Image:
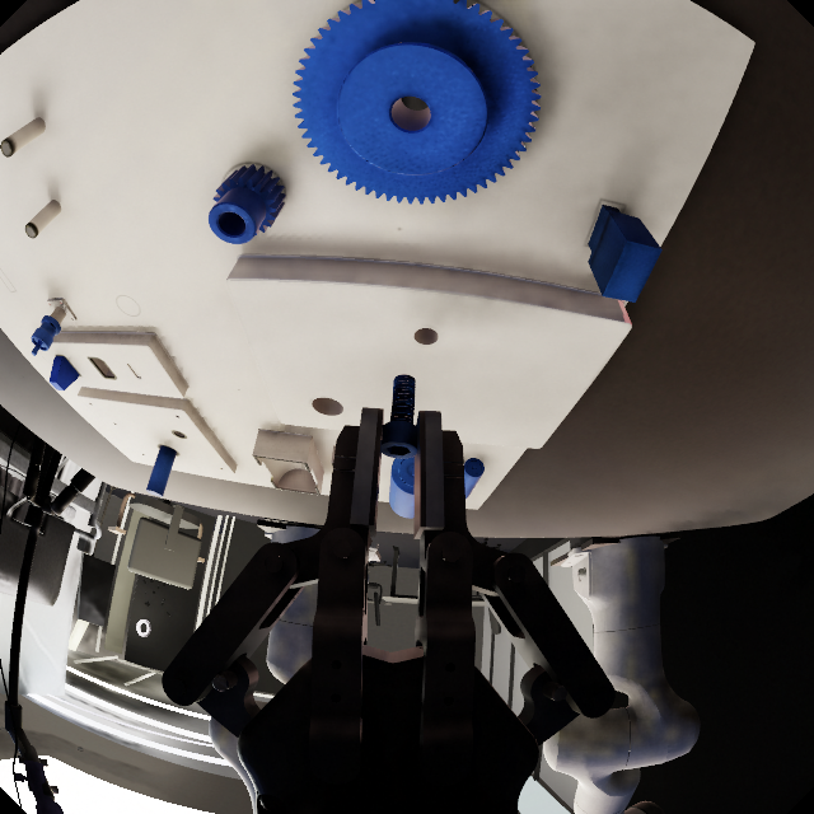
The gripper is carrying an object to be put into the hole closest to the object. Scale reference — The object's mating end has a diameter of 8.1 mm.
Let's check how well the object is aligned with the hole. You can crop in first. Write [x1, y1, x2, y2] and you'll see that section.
[340, 320, 510, 490]
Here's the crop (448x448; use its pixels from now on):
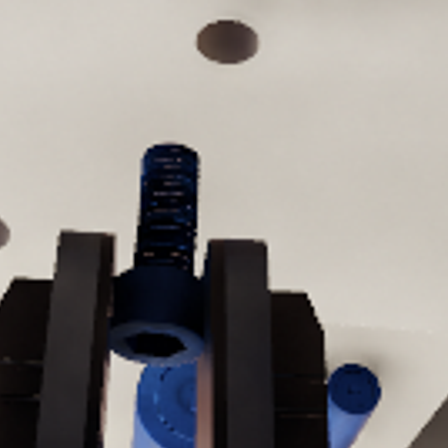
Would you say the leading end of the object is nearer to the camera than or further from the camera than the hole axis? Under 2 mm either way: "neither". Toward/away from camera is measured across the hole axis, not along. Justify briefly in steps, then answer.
Leading end at (171, 157), hole at (227, 43)
Gap along the axis ≈ 17.7 mm
Pushed straight in, it lands at (180, 58)
Its miss has a component of 19.7 px further from the camera
Scale that way ≈ 4.65 px/mm
Offset = 19.7 / 4.65 = 4.2 mm
Final answer: further
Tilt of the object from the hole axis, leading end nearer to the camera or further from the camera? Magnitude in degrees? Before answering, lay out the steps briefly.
If it were straight, the object would be seen about 54° from end-on
It's seen about 54° from end-on
Its tail end leans 54 - 54 = 0°
Final answer: 0 deg
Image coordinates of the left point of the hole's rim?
(195, 40)
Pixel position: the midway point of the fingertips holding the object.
(158, 319)
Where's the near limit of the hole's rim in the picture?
(230, 21)
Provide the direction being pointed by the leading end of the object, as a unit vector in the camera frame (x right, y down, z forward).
[0.06, -0.84, 0.53]
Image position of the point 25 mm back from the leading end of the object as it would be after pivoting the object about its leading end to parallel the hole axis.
(154, 323)
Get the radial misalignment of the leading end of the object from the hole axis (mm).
7.8 mm
